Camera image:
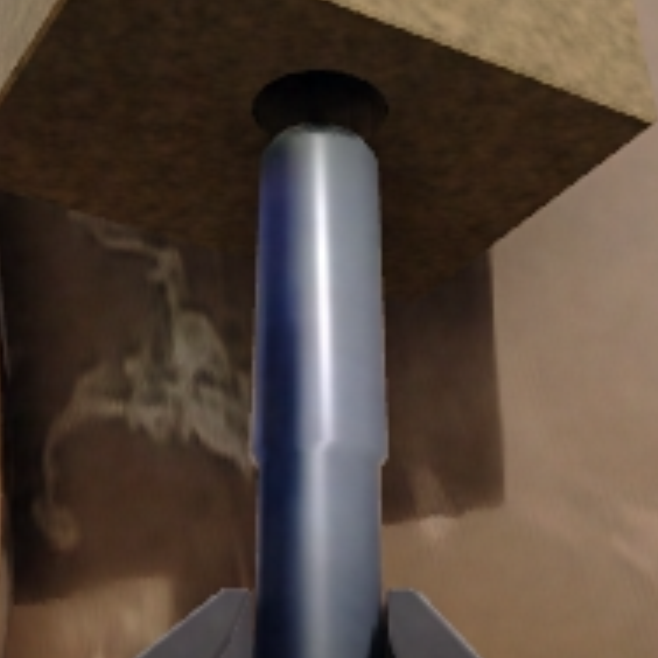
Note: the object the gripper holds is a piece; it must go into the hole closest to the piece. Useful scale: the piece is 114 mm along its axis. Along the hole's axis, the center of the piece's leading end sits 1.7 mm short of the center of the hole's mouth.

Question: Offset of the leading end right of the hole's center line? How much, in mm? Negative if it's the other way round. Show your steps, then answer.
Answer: Leading end at (318, 144), hole at (320, 111)
Gap along the axis ≈ 1.7 mm
Pushed straight in, it lands at (318, 131)
Its miss has a component of 2.0 px left
Scale that way ≈ 9.08 px/mm
Offset = 2.0 / 9.08 = 0.2 mm
=> -0.2

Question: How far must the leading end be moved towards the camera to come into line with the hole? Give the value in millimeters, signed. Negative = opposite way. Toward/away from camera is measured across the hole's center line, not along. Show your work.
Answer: Leading end at (318, 144), hole at (320, 111)
Gap along the axis ≈ 1.7 mm
Pushed straight in, it lands at (318, 131)
Its miss has a component of 20.0 px farther from the camera
Scale that way ≈ 5.36 px/mm
Offset = 20.0 / 5.36 = 3.7 mm
=> 3.7

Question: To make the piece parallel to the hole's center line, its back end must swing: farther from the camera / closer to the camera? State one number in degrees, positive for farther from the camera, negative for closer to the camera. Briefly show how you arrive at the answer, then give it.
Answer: If it were straight, the piece would be seen about 55° from end-on
It's seen about 61° from end-on
Its back end leans 61 - 55 = 6° farther from the camera, so its leading end points closer to the camera
=> -6

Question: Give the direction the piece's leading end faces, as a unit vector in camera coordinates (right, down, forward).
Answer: [0.00, -0.85, 0.52]

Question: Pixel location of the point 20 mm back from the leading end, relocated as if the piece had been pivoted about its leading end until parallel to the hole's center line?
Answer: (322, 306)

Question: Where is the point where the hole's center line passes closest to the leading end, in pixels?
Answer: (320, 124)
